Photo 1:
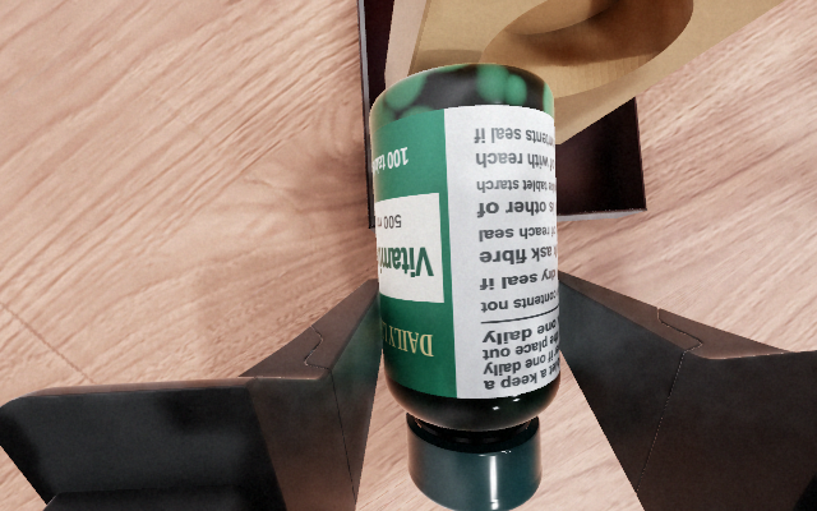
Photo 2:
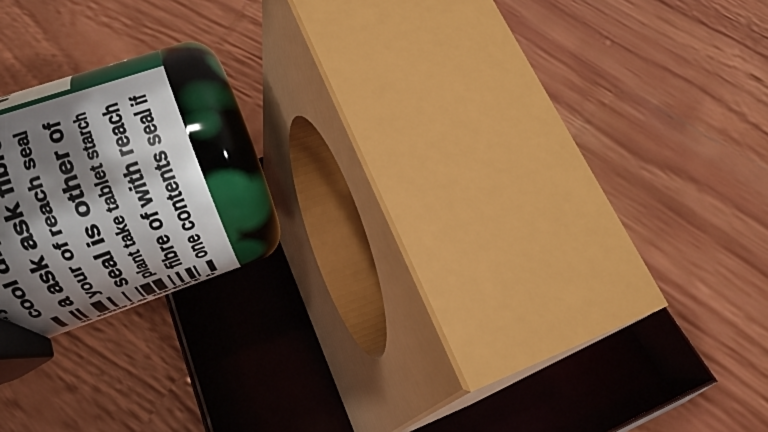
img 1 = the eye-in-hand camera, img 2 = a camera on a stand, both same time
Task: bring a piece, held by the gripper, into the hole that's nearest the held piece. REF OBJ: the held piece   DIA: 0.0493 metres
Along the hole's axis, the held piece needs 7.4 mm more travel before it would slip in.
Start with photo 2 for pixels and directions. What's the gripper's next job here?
Tilt the piece's tail end 2° up in the image and 6° toward the camera, pivoting on its leading end. Move the piece 23.9 mm down in the image and 20.0 mm toward the camera. Then push it straight in.
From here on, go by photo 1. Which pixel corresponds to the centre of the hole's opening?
(572, 54)
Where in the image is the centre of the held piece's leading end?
(457, 97)
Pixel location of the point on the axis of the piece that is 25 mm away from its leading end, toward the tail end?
(461, 188)
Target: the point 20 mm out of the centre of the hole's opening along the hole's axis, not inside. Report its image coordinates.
(579, 128)
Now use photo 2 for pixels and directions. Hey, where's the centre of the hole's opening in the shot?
(333, 238)
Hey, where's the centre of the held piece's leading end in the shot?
(249, 145)
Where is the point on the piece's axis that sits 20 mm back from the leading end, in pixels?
(160, 174)
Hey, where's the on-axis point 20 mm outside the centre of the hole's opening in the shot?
(235, 271)
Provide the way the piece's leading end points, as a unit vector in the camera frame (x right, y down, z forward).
[0.92, -0.34, 0.20]
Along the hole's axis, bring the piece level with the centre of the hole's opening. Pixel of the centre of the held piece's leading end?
(280, 136)
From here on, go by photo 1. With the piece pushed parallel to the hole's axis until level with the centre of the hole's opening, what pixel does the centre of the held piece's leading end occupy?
(455, 71)
